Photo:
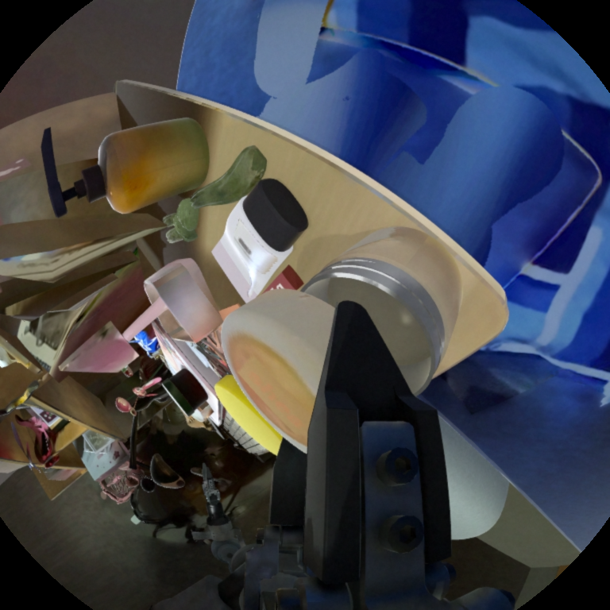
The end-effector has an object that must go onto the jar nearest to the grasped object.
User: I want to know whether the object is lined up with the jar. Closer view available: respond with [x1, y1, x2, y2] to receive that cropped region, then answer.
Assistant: [220, 210, 510, 500]
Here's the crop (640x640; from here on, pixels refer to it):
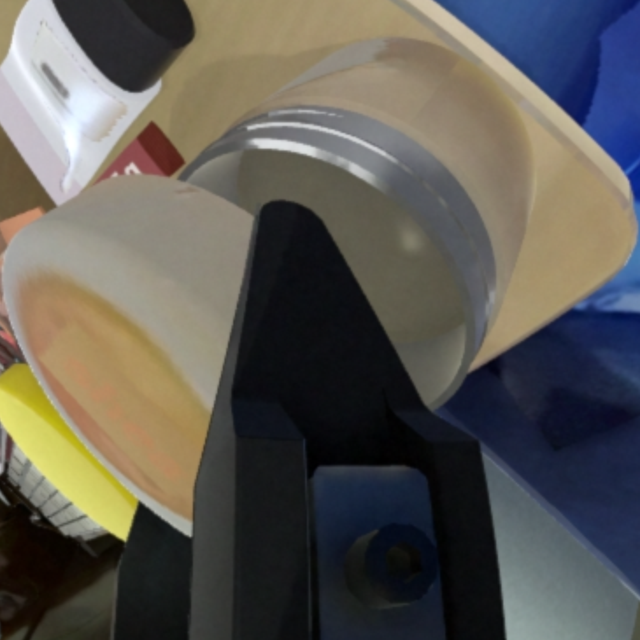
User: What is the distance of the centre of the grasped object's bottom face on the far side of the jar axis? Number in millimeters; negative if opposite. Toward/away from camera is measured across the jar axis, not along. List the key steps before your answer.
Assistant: Leading end at [208, 364], jar at [302, 302]
Gap along the axis ≈ 17.8 mm
Pushed straight on, it lands at [266, 300]
Its miss has a component of 21.4 px away from the camera
Scale that way ≈ 3.5 px/mm
Offset = 21.4 / 3.5 = 6.1 mm
Answer: 6.1
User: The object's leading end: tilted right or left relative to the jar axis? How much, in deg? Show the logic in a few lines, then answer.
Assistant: Leading end at [208, 364]
10 mm back along its center line: [167, 403]
If it were straight, that would be at [170, 405]
The difference has a component of 3.4 px left
At about 6.4 px/mm, that's 3.4 / 6.4 = 0.5 mm
Its tail end leans asin(0.5 / 10) = 3° that way, so its leading end points right
Answer: 3° right
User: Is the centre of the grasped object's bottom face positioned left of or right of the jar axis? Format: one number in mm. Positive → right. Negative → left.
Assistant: -5.1
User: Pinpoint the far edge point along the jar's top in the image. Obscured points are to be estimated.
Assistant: [240, 369]
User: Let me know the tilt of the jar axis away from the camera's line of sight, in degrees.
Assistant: 51
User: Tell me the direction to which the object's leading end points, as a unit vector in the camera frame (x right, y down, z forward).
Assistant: [0.65, -0.46, 0.61]
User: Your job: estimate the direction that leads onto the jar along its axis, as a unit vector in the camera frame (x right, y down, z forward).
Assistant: [0.61, -0.50, 0.62]
